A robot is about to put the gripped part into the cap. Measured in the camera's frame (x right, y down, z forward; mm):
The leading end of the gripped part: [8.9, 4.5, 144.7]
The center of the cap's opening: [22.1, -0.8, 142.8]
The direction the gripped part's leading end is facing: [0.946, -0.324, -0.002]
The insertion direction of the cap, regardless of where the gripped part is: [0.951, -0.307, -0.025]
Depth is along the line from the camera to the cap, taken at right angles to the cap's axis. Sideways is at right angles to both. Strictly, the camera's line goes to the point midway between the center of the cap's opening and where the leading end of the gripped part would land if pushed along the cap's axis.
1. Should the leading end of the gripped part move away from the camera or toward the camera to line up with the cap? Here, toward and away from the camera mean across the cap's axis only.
Toward

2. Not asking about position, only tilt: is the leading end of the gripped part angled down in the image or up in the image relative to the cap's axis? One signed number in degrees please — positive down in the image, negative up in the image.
-1

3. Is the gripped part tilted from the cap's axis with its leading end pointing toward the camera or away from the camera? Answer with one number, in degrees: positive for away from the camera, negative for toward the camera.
+1
